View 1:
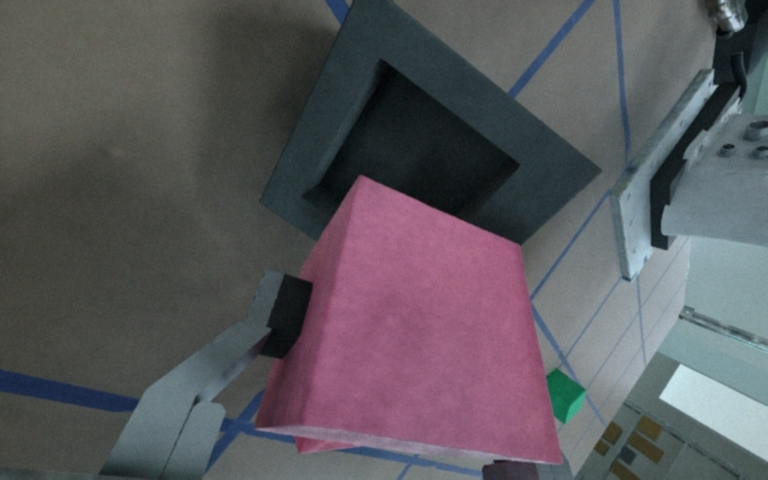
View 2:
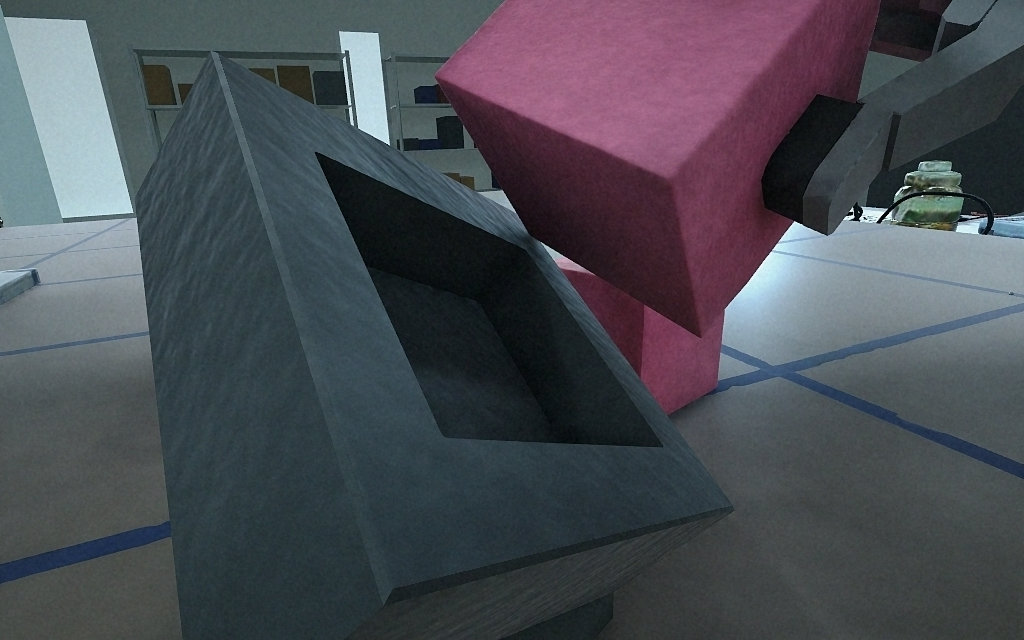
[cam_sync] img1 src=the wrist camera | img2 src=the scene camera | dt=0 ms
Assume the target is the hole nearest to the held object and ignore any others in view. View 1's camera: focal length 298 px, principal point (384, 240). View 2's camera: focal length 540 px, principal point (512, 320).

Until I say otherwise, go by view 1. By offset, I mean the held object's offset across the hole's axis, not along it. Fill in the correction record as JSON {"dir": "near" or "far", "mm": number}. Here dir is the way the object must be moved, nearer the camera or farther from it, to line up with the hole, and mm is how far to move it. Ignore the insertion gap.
{"dir": "near", "mm": 20}
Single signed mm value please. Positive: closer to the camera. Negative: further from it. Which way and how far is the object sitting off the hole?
-20
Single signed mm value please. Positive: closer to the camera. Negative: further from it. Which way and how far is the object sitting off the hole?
-20
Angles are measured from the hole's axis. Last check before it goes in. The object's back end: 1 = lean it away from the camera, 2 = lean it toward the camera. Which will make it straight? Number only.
2
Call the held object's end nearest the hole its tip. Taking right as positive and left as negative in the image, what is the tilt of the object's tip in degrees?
-13°
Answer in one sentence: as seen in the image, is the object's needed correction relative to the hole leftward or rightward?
Its needed correction is leftward.
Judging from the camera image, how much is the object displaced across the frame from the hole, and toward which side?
10 mm toward the right
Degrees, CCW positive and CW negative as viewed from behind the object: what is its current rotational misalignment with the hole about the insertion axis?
3°
